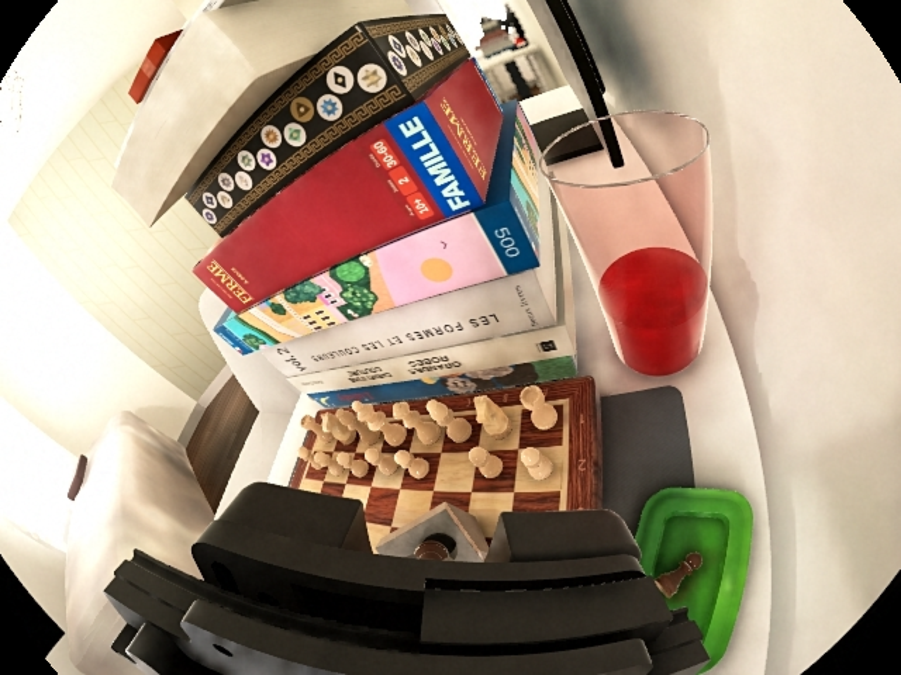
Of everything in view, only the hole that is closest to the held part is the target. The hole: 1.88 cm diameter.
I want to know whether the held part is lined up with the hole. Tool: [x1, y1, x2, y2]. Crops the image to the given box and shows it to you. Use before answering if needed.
[370, 470, 520, 620]
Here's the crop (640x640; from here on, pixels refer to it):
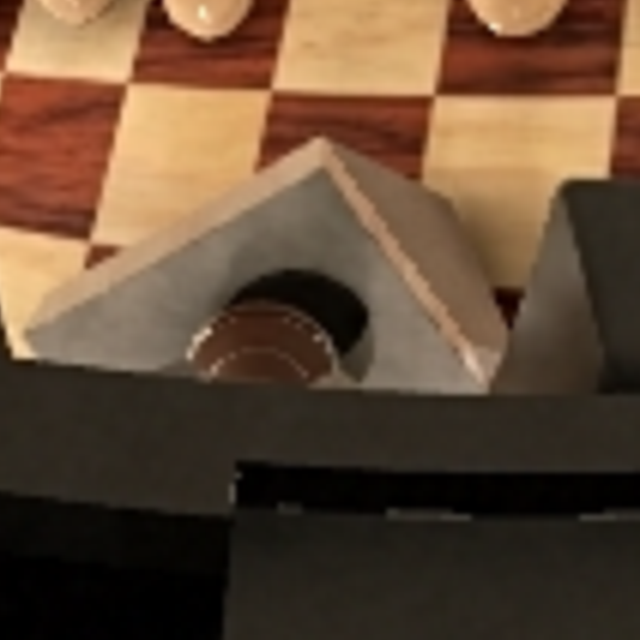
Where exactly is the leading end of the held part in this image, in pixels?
(262, 366)
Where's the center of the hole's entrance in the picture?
(296, 341)
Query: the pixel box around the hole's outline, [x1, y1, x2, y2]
[217, 269, 376, 410]
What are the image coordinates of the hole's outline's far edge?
(292, 410)
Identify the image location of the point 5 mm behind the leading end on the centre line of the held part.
(261, 379)
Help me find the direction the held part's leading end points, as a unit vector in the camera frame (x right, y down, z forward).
[-0.02, 0.29, 0.96]
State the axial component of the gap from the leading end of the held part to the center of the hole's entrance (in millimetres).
2.2 mm
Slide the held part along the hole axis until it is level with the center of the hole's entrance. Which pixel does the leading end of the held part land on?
(263, 361)
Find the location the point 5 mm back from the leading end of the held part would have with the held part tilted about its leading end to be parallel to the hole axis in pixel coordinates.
(261, 380)
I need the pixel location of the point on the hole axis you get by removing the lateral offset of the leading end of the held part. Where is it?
(296, 346)
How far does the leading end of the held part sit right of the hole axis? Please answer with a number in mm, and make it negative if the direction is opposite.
-3.8
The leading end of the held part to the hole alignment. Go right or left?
right
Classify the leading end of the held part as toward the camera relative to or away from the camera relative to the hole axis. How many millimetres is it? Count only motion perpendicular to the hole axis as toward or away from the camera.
away, 2.9 mm
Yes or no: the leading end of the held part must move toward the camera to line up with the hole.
yes
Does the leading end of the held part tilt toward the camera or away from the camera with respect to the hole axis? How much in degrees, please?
Hard to tell from this view: somewhere between 23 deg toward and 10 deg away. I'd look again from closer, or from another side.
